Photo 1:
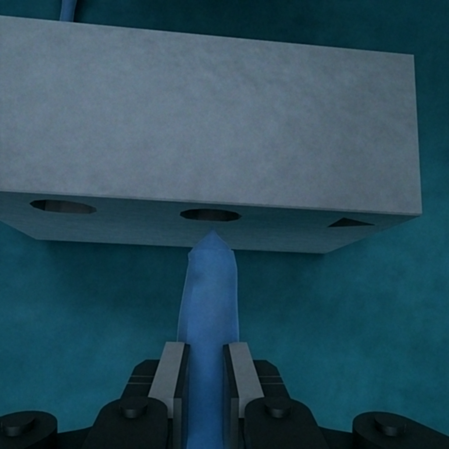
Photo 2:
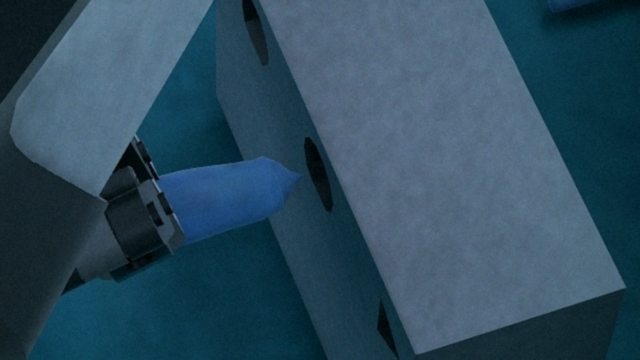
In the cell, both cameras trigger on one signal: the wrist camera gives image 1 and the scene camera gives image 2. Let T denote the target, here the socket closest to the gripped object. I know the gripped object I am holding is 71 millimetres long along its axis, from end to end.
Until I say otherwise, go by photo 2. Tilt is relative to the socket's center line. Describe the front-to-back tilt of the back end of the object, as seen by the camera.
Leaning toward the camera
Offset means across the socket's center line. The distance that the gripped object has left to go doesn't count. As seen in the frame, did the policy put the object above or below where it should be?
Above
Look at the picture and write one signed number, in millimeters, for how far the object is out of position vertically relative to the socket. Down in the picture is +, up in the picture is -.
-1.0 mm
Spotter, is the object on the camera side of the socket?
Yes
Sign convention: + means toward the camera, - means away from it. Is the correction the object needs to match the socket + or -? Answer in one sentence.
The correction is -.
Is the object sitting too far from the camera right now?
No
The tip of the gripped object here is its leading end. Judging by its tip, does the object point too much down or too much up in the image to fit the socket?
down
